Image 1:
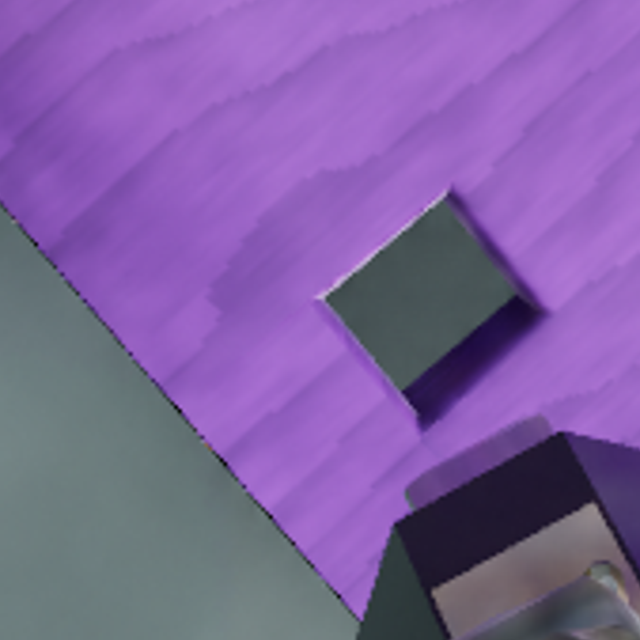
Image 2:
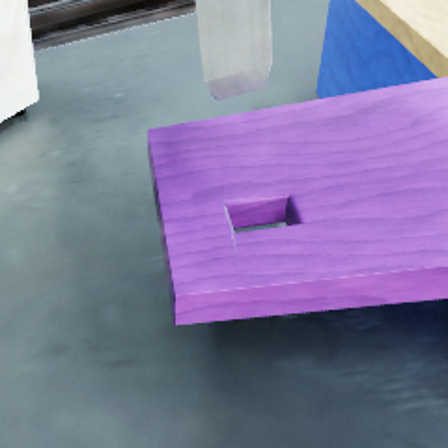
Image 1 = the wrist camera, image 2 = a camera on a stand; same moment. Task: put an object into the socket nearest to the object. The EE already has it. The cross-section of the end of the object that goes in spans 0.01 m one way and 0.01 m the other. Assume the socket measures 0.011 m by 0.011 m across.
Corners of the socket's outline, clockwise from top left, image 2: [225, 202], [289, 192], [303, 222], [233, 231]
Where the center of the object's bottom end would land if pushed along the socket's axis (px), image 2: [229, 220]
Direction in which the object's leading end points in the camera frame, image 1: [-0.25, -0.46, 0.85]
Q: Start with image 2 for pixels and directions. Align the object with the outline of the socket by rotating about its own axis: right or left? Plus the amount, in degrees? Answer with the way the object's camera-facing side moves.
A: 8° right
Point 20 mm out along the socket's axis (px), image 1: [532, 391]
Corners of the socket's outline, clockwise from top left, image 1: [321, 301], [453, 190], [549, 316], [420, 424]
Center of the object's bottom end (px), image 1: [495, 488]
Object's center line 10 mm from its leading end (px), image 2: [234, 21]
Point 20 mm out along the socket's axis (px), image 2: [274, 101]
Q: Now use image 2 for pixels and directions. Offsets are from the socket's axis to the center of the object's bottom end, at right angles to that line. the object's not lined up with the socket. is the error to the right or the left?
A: to the left
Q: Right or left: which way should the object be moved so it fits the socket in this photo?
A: right
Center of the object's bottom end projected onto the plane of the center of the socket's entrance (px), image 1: [383, 382]
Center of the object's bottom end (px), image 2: [239, 86]
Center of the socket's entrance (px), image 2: [262, 211]
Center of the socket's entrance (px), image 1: [436, 308]
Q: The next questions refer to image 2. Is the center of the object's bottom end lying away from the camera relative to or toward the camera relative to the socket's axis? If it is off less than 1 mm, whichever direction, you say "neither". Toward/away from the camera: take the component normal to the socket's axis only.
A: Toward
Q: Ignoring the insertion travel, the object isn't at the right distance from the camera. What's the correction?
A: Move it farther from the camera.
